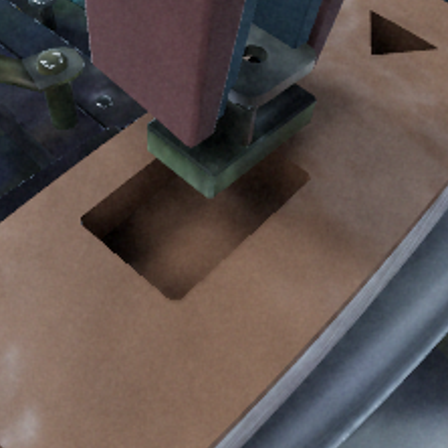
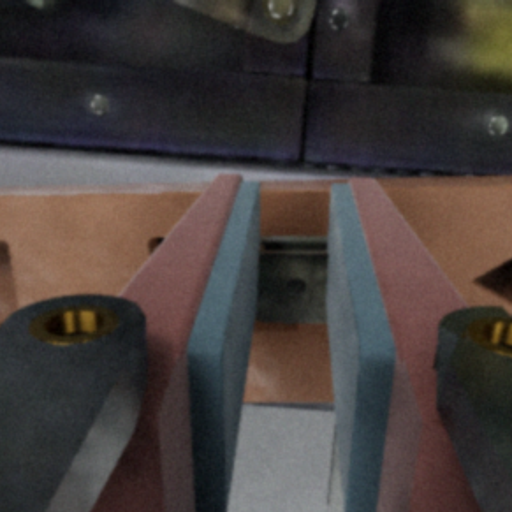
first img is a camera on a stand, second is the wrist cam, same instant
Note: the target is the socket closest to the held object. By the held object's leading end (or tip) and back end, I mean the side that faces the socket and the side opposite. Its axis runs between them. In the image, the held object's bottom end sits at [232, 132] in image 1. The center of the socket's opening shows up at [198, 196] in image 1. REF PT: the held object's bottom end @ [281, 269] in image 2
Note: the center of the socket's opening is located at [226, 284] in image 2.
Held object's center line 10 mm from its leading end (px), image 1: [239, 82]
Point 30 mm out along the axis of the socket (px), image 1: [201, 15]
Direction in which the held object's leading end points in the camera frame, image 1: [0.04, 0.43, 0.90]
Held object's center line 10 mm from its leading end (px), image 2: [280, 284]
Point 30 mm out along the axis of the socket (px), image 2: [202, 331]
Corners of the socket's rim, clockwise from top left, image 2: [147, 237], [300, 235], [301, 330], [156, 331]
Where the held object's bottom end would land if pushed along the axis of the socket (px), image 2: [281, 267]
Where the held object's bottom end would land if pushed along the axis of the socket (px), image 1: [231, 143]

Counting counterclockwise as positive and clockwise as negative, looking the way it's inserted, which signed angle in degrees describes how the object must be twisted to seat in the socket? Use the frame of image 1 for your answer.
1.6°

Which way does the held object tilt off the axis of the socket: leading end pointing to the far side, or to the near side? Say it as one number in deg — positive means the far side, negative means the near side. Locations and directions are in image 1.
1.0

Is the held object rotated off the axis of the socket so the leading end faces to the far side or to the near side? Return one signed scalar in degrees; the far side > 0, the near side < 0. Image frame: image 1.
1.0

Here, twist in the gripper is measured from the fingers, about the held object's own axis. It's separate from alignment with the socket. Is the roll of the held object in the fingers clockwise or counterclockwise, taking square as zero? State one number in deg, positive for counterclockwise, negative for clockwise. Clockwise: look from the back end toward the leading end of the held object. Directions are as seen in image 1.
1.4

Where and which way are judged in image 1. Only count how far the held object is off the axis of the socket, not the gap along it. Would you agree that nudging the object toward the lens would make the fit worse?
No

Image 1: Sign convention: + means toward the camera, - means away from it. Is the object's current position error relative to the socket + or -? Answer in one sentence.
The error is -.
